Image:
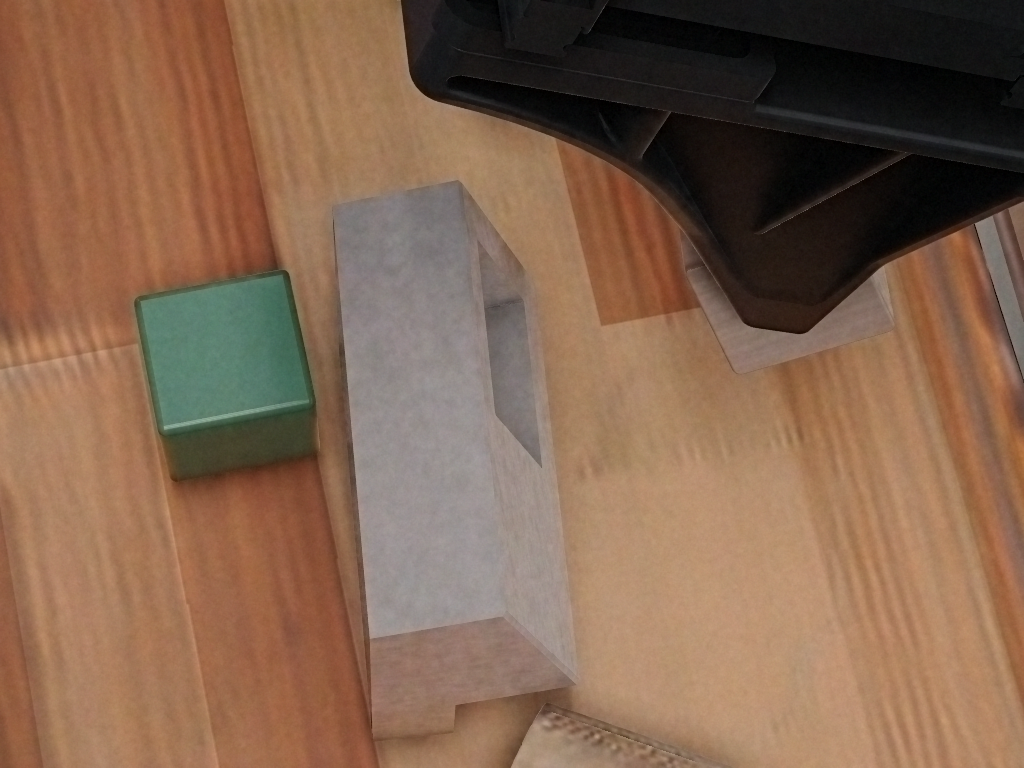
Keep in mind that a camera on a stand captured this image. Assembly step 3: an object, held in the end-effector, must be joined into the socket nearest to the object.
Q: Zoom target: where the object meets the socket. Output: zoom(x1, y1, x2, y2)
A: zoom(310, 0, 920, 610)
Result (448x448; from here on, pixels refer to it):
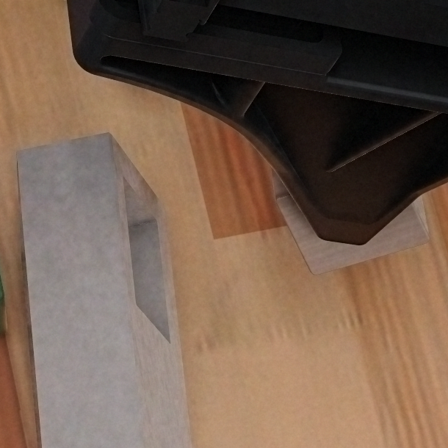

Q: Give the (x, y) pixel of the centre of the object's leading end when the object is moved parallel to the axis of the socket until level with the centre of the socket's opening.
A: (140, 221)

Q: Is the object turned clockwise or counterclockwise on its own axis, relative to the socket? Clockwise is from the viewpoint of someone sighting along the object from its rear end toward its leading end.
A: clockwise

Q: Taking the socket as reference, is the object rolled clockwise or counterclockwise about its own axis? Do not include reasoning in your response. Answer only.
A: clockwise

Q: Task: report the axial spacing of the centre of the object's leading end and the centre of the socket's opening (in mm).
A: 36.0

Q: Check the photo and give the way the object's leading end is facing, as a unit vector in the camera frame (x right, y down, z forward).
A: [-0.93, 0.28, 0.23]

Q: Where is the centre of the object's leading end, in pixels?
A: (286, 193)

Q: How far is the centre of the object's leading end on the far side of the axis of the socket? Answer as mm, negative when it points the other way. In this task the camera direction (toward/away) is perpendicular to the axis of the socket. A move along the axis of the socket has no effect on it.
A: 1.3

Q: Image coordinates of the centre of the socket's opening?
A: (147, 261)

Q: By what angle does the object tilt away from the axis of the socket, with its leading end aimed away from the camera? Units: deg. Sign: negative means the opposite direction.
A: 1.2

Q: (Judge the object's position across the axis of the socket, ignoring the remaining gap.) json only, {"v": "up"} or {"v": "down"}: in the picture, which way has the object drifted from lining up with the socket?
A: {"v": "up"}

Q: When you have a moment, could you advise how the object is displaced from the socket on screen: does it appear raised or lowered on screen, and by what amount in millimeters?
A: Raised, 9.7 mm

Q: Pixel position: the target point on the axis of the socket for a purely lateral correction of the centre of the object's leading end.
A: (293, 233)

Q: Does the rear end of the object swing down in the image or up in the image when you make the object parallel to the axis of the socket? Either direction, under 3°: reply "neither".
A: down
